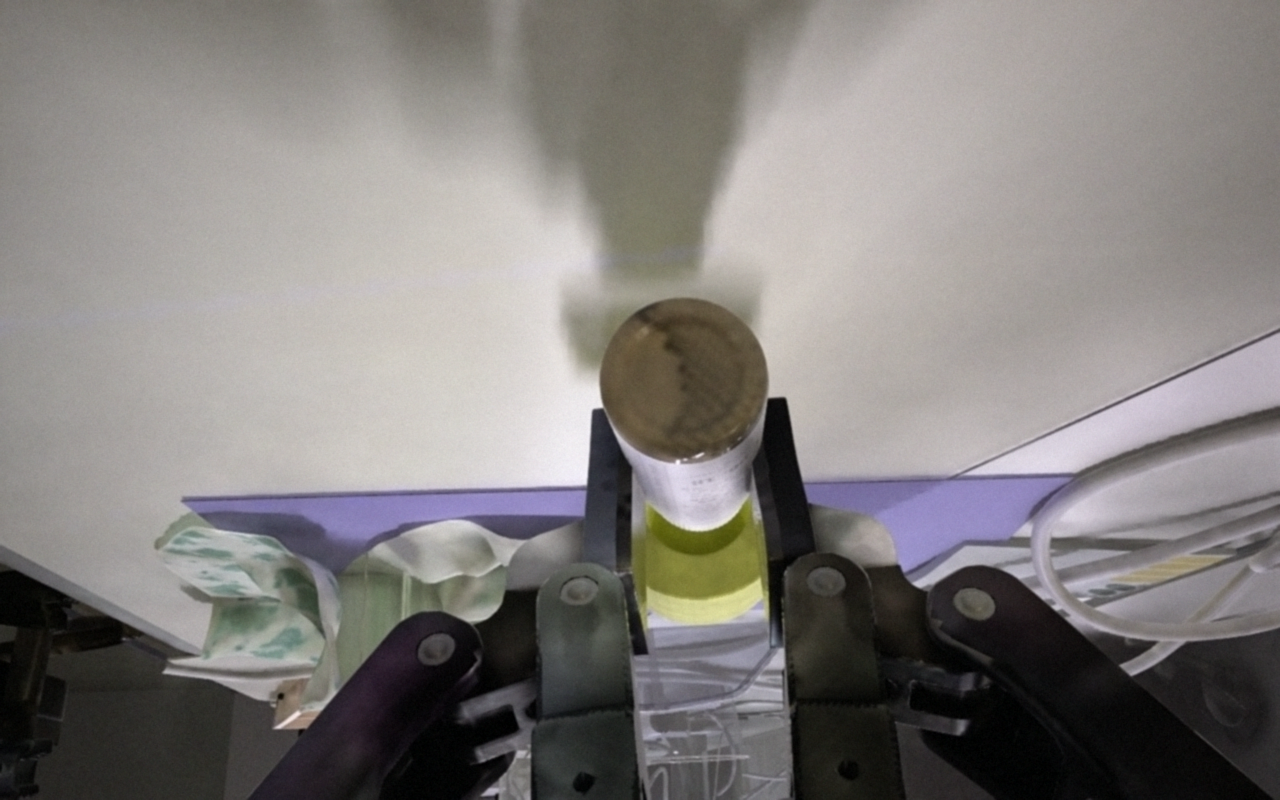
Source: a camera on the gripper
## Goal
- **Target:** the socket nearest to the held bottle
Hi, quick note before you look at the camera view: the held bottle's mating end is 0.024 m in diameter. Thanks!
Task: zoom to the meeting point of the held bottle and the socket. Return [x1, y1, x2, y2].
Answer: [460, 270, 860, 670]
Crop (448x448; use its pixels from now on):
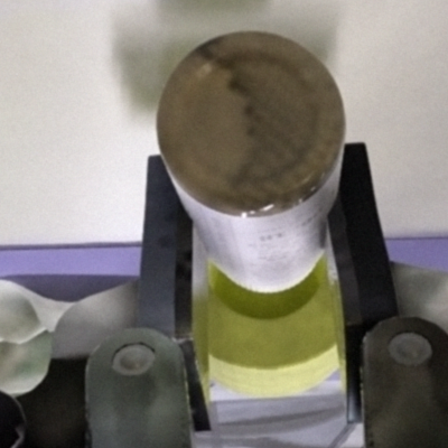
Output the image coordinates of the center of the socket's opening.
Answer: [264, 258]
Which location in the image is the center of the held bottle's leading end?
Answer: [266, 237]
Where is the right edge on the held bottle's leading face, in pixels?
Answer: [323, 234]
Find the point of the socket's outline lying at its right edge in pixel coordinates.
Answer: [326, 255]
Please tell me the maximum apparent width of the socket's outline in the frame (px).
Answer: 122 px
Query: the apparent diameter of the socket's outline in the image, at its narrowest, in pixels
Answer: 118 px
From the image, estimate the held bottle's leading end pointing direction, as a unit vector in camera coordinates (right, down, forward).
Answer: [0.08, 0.28, 0.96]
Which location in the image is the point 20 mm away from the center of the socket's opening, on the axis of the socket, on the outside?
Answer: [262, 229]
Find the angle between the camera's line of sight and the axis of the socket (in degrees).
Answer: 16°
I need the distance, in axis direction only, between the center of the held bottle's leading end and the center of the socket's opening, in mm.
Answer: 15.2 mm
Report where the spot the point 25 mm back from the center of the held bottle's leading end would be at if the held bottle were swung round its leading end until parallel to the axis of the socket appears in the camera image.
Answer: [264, 194]
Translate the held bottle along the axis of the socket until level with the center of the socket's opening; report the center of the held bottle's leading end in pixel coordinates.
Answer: [268, 259]
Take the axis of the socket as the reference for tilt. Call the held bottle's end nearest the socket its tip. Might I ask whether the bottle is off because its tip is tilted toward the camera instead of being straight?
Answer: No
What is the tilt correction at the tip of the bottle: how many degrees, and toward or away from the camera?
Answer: 5° toward the camera
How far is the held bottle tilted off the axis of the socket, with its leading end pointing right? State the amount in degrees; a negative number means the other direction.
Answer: +1
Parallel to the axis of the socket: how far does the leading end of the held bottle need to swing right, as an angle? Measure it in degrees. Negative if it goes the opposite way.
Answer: -1
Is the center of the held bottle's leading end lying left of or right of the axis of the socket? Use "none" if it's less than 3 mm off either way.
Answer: none
